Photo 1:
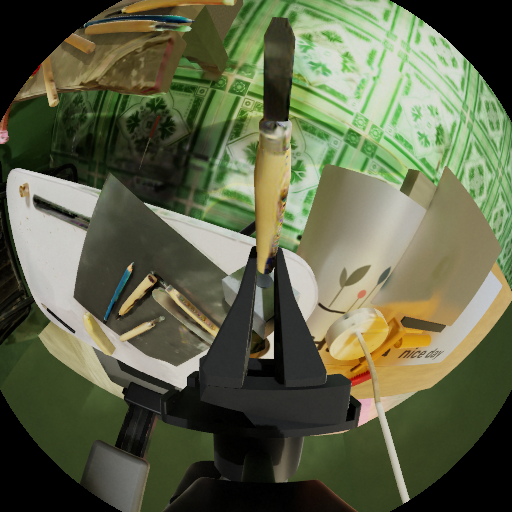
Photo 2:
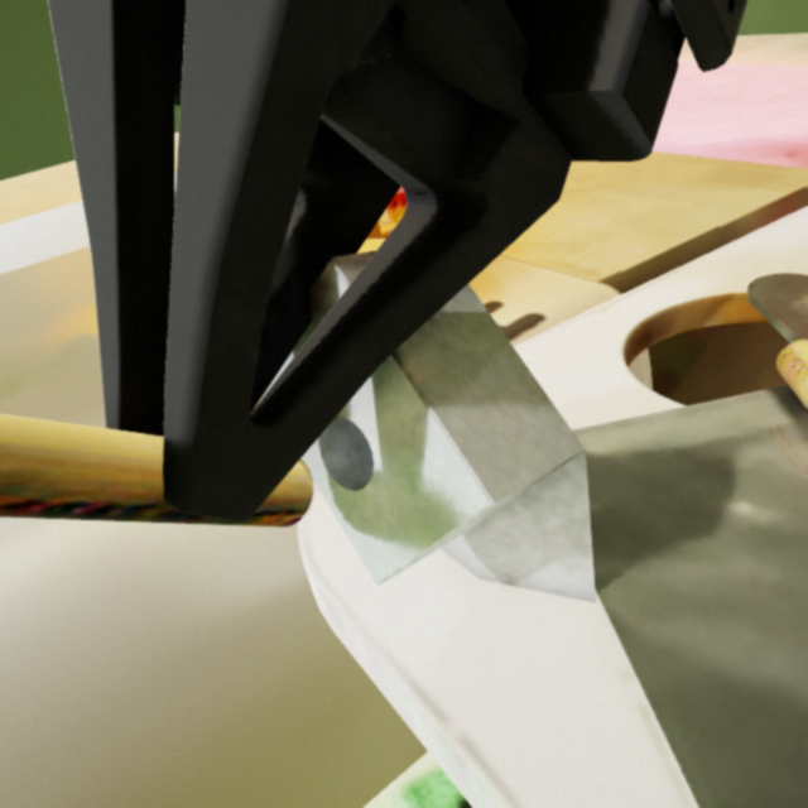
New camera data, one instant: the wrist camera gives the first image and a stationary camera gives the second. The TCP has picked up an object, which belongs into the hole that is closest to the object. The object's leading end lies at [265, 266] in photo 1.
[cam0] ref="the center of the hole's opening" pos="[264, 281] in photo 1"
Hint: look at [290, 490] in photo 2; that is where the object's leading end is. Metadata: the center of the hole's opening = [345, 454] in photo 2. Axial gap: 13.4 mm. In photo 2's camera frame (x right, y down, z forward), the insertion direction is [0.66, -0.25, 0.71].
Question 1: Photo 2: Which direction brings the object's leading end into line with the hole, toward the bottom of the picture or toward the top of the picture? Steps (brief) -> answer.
Leading end at [290, 490], hole at [345, 454]
Gap along the axis ≈ 13.4 mm
Pushed straight in, it lands at [344, 467]
Its miss has a component of 11.7 px toward the bottom of the picture
Scale that way ≈ 5.4 px/mm
Offset = 11.7 / 5.4 = 2.2 mm
So: up
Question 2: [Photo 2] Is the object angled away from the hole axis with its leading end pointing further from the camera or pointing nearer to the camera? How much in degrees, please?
13° further
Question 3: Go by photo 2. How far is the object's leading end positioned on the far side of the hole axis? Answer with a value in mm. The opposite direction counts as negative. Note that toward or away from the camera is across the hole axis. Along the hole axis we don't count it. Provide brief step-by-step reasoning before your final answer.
Photo 2: leading end at [290, 490], hole at [345, 454]
Photo 1: leading end at [265, 266], hole at [264, 281]
Let g be the gap along the axis, d the offset away from photo 2's camera, and s the offset downward in photo 2
s ≈ 2.2 mm
In photo 2 it looks 11.3 mm out along the axis: 0.77 g + 0.64 d - 0.01 s = 11.3
In photo 1 it looks 0.2 mm across the axis (right is positive): 0.84 d - 0.54 s = 0.2
Solving: g = 13.3 mm, d = 1.7 mm
So: 1.7
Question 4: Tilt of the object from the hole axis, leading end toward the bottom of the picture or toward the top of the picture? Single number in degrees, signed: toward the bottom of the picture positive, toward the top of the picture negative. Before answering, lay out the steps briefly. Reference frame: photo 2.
Leading end at [290, 490]
30 mm back along its center line: [140, 477]
If it were straight, that would be at [133, 558]
The difference has a component of 70.8 px toward the top of the picture
At about 6.92 px/mm, that's 70.8 / 6.92 = 10.2 mm
Its tail end leans asin(10.2 / 30) = 20° that way, so its leading end points toward the bottom of the picture
So: 20
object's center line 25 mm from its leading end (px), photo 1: [266, 252]
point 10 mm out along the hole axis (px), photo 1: [264, 272]
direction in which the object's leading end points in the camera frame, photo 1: [0.02, 0.39, 0.92]
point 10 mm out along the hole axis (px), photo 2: [305, 471]
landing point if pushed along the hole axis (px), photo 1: [264, 278]
